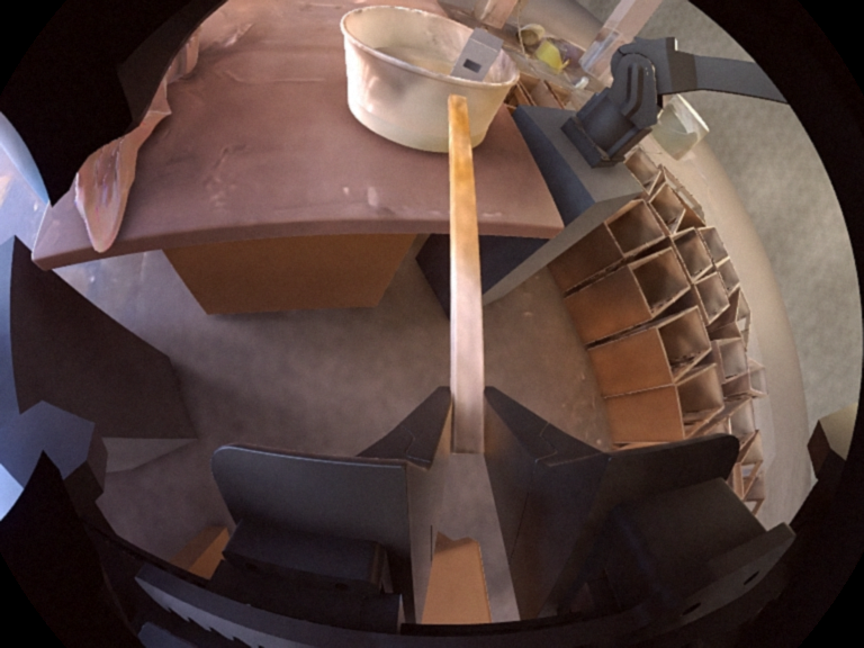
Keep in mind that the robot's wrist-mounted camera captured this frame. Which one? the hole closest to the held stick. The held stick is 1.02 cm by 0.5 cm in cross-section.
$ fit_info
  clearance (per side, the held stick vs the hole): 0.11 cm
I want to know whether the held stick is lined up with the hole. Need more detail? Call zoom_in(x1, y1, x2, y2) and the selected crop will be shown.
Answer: zoom_in(400, 30, 520, 150)
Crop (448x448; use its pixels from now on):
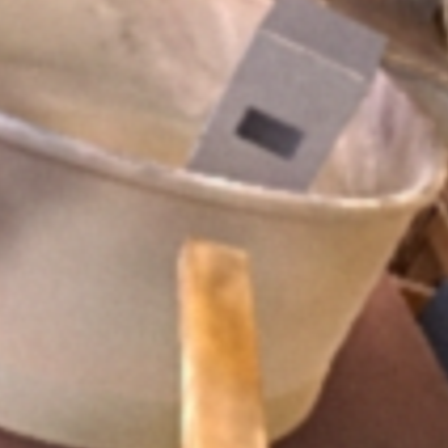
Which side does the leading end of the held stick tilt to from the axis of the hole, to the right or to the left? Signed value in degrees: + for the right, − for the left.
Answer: -13
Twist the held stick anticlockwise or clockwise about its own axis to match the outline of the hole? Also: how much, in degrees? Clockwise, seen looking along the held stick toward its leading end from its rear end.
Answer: Clockwise, 4°
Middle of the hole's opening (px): (269, 133)
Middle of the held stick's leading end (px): (213, 254)
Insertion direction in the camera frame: [0.24, -0.88, 0.40]
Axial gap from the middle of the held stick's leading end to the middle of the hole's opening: 57.7 mm
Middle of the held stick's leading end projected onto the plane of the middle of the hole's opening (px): (270, 134)
